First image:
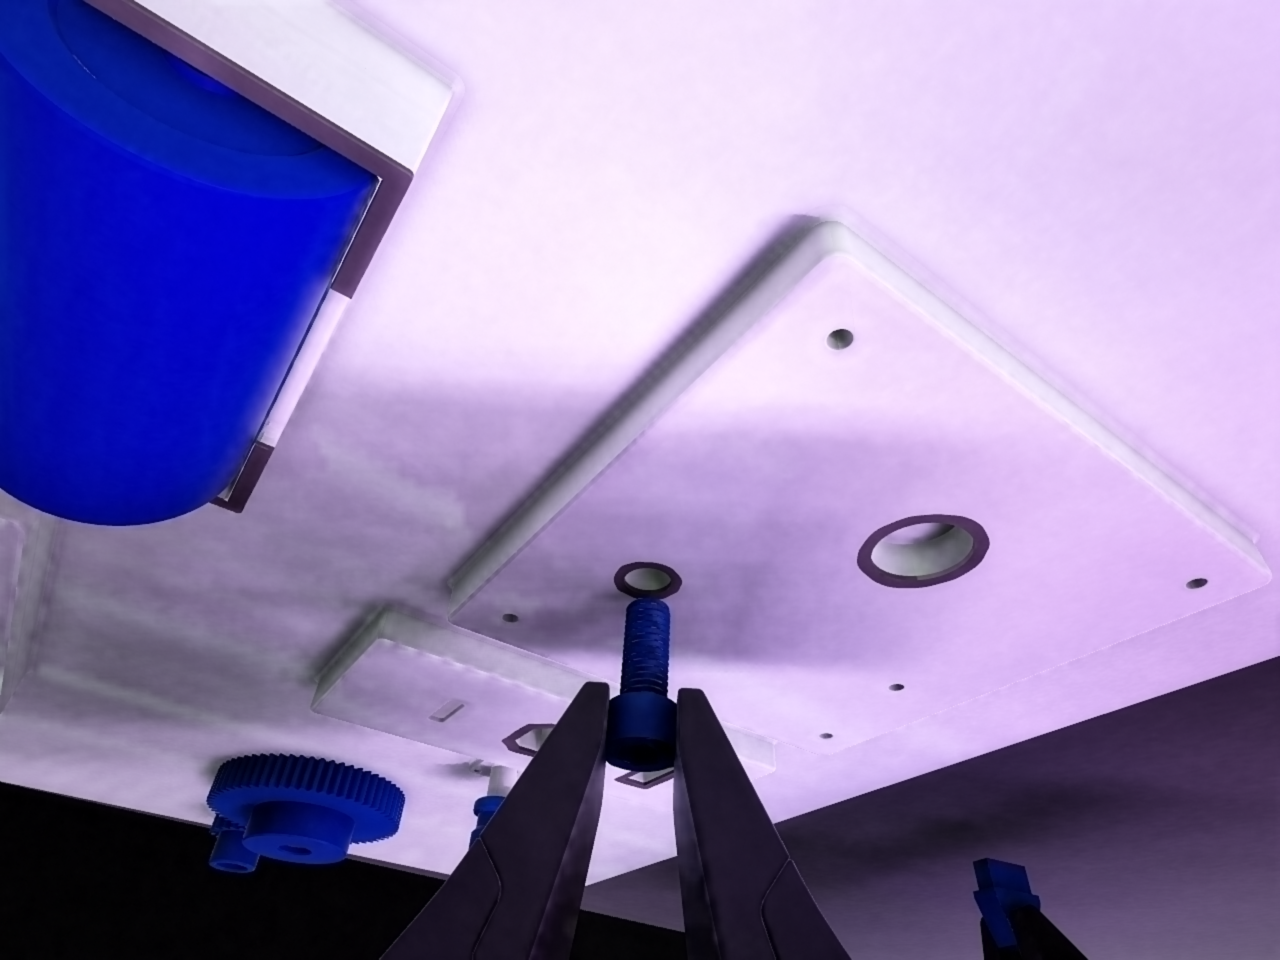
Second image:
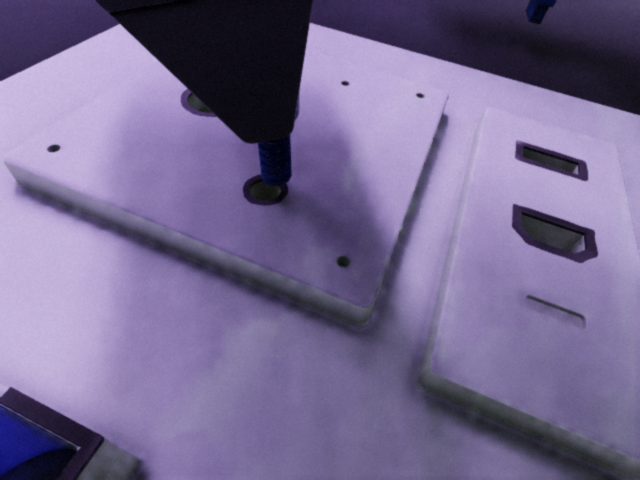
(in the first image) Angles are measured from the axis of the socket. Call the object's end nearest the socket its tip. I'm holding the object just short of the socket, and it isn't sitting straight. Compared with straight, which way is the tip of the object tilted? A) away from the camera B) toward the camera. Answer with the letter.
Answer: A

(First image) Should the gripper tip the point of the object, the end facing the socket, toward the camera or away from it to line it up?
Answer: Toward the camera

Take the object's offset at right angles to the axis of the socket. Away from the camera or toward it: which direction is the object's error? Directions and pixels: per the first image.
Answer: Away from the camera.

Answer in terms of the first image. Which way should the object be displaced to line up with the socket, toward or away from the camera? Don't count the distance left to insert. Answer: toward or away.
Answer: toward
